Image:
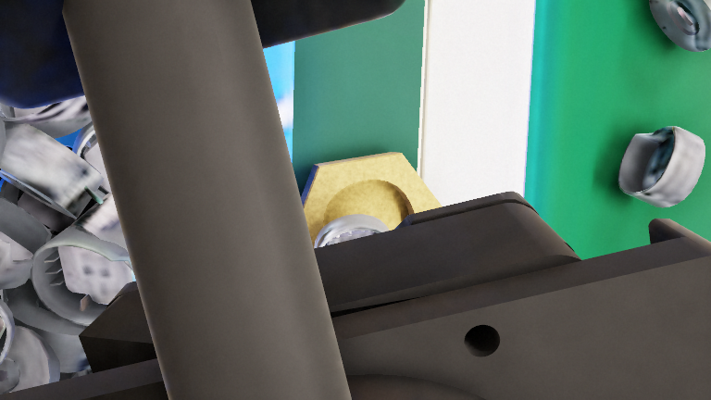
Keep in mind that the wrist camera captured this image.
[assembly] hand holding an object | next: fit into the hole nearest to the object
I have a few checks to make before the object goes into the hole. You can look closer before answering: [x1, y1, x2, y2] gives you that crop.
[190, 120, 450, 380]
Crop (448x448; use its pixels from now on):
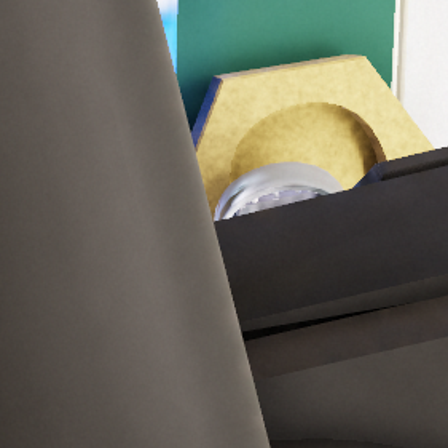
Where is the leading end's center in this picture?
[286, 238]
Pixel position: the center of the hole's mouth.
[312, 192]
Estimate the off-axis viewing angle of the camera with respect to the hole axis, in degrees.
15°
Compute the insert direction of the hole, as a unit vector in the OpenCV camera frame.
[-0.19, -0.10, 0.98]
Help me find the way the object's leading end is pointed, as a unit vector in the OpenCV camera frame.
[-0.06, -0.26, 0.96]
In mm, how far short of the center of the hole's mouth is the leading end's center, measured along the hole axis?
8.0 mm
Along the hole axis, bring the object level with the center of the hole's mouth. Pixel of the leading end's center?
[278, 229]
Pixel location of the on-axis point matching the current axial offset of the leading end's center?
[322, 199]
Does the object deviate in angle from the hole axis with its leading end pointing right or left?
right
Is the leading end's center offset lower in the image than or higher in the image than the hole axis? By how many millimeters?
lower, 6.6 mm
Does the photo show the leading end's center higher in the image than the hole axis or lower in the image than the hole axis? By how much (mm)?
lower, 6.6 mm
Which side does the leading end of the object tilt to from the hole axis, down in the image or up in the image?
up
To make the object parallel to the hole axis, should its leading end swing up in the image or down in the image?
down
